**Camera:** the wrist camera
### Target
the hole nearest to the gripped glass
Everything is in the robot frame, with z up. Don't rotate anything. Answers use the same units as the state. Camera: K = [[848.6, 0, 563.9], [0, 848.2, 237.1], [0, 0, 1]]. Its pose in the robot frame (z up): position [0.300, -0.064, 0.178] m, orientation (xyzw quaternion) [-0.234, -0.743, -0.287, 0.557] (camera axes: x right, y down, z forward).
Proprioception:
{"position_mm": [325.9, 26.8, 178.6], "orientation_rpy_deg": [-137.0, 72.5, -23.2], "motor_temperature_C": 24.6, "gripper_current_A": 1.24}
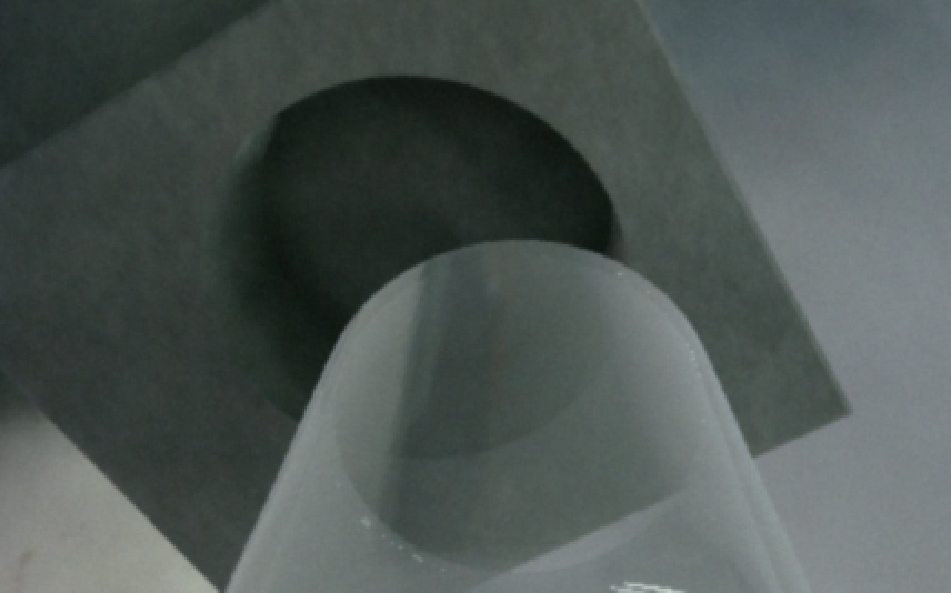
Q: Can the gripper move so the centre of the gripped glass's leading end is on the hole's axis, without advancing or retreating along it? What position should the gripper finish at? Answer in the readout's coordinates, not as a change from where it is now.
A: [323.9, 5.9, 160.3]
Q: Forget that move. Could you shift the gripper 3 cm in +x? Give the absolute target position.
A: [355.9, 26.8, 178.6]
